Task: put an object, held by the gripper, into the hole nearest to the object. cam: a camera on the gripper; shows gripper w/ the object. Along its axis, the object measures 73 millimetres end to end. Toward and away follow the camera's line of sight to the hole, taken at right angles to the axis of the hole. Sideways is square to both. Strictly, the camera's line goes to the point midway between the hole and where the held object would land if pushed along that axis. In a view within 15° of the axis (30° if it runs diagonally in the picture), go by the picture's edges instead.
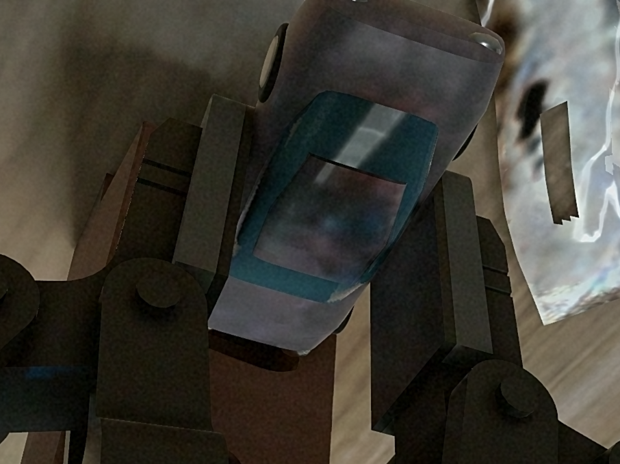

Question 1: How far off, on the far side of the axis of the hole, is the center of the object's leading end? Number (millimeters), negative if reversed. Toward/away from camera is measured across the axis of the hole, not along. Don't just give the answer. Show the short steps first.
Leading end at [244, 332], hole at [234, 328]
Gap along the axis ≈ 10.6 mm
Pushed straight in, it lands at [220, 359]
Its miss has a component of 32.0 px towards the camera
Scale that way ≈ 3.8 px/mm
Offset = 32.0 / 3.8 = 8.4 mm
So: -8.4
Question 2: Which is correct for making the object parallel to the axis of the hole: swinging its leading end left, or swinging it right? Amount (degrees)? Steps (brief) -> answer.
Leading end at [244, 332]
50 mm back along its center line: [349, 138]
If it were straight, that would be at [398, 164]
The difference has a component of 54.6 px left
At about 6.91 px/mm, that's 54.6 / 6.91 = 7.9 mm
Its rear end leans asin(7.9 / 50) = 9° that way, so its leading end points right
So: 9° left
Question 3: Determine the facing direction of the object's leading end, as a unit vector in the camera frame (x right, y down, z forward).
[-0.28, 0.57, 0.78]
